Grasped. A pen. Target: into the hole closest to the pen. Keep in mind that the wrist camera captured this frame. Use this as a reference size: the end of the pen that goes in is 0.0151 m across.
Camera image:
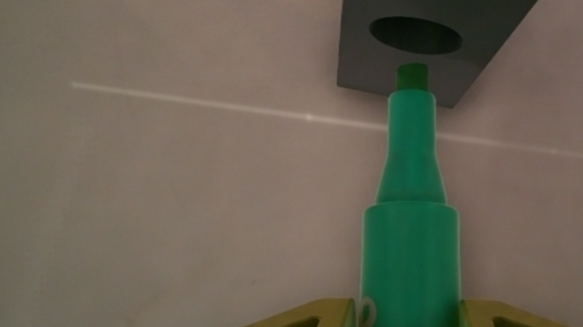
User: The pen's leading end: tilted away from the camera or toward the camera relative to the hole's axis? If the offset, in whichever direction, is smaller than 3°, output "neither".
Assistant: Away
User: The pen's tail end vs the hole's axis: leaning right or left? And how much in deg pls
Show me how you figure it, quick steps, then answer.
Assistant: Leading end at (412, 63)
30 mm back along its center line: (411, 236)
If it were straight, that would be at (382, 237)
The difference has a component of 28.0 px right
At about 6.34 px/mm, that's 28.0 / 6.34 = 4.4 mm
Its tail end leans asin(4.4 / 30) = 8° that way, so its leading end points left
So: Right, 8°
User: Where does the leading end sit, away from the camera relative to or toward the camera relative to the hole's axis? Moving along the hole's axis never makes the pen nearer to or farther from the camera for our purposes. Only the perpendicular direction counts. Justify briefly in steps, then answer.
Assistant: Leading end at (412, 63), hole at (415, 36)
Gap along the axis ≈ 3.7 mm
Pushed straight in, it lands at (416, 43)
Its miss has a component of 6.9 px away from the camera
Scale that way ≈ 2.08 px/mm
Offset = 6.9 / 2.08 = 3.3 mm
So: Away
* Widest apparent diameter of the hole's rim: 96 px
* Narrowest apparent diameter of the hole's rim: 35 px
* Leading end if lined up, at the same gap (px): (412, 56)
